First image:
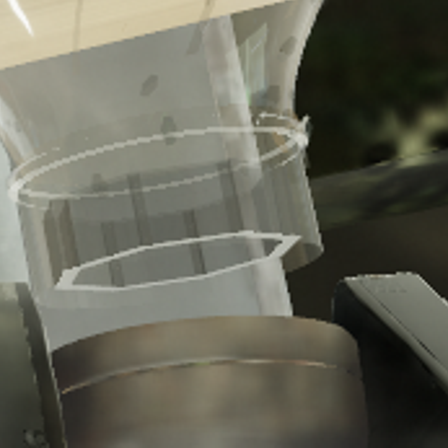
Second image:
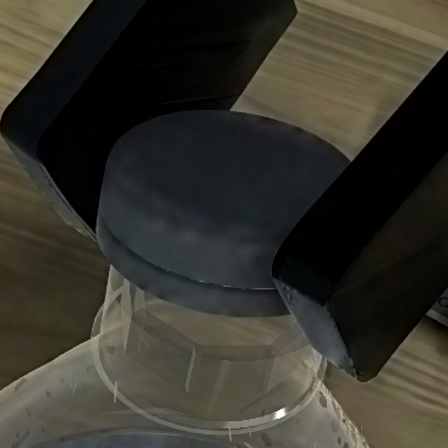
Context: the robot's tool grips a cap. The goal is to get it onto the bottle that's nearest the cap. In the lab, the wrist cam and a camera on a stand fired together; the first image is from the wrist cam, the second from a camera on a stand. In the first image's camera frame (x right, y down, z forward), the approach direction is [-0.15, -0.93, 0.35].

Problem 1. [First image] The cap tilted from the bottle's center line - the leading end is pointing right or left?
right

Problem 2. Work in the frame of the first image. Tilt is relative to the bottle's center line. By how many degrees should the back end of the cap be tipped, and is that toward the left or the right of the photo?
4°, toward the right.

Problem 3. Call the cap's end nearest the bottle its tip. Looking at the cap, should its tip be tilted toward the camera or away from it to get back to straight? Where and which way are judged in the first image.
toward

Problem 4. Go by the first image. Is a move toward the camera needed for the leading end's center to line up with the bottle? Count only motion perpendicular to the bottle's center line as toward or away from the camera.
yes

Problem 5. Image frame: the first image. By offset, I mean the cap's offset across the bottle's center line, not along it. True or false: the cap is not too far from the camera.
False

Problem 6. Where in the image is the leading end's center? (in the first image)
(193, 355)

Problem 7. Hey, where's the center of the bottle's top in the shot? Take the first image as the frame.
(175, 263)

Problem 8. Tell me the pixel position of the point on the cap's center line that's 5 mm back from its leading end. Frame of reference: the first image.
(201, 416)

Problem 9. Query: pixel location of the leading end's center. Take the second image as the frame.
(230, 244)

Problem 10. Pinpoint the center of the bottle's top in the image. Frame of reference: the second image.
(225, 289)

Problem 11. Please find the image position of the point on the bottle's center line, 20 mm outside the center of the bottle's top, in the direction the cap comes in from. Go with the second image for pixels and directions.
(260, 141)

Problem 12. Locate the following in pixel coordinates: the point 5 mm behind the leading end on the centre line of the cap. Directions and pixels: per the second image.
(237, 203)

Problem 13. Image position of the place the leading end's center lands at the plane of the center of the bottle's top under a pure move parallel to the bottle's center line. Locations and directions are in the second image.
(217, 297)

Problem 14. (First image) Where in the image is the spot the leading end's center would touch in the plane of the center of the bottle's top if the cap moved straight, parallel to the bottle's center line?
(175, 266)
